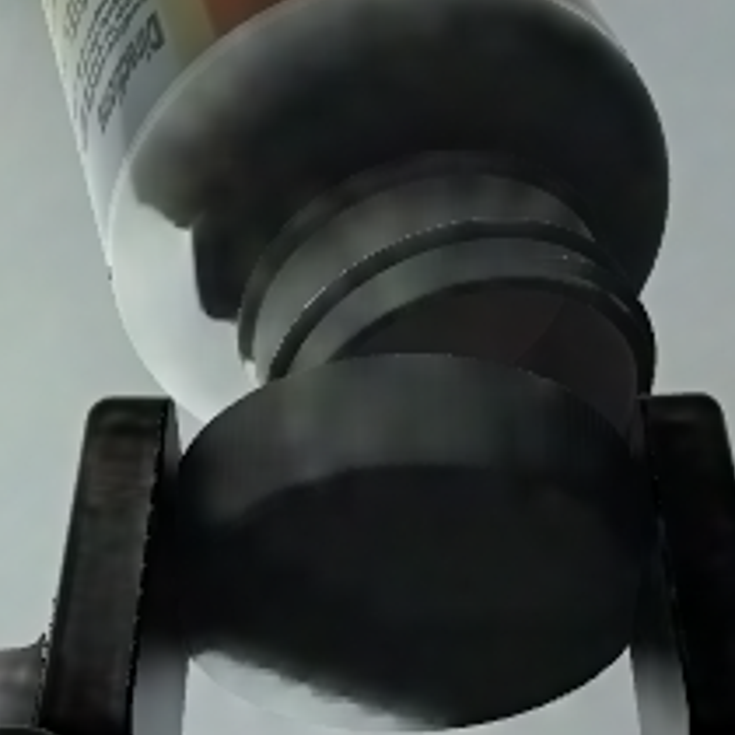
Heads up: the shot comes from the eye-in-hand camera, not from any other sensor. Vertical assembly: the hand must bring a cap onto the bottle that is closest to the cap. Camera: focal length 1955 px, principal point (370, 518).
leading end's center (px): (404, 507)
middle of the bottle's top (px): (472, 426)
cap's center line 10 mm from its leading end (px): (408, 603)
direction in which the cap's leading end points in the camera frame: [-0.02, -0.80, 0.60]
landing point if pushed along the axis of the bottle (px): (376, 430)
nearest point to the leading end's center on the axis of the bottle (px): (503, 502)

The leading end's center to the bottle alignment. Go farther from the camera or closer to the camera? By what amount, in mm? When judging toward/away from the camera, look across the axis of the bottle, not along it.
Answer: farther, 4.1 mm

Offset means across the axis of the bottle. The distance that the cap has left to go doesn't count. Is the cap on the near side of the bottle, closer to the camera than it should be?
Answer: Yes

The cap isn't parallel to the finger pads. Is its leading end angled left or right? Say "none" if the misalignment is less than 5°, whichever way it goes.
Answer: none

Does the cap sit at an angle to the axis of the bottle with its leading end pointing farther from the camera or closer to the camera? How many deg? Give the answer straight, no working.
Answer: closer, 3°

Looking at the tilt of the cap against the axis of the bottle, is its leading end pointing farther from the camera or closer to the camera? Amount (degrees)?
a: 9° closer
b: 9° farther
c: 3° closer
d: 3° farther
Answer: c

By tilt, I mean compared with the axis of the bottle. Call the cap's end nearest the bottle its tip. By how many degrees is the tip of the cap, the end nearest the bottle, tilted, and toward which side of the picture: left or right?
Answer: 14° to the right

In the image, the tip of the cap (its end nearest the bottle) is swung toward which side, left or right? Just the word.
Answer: right
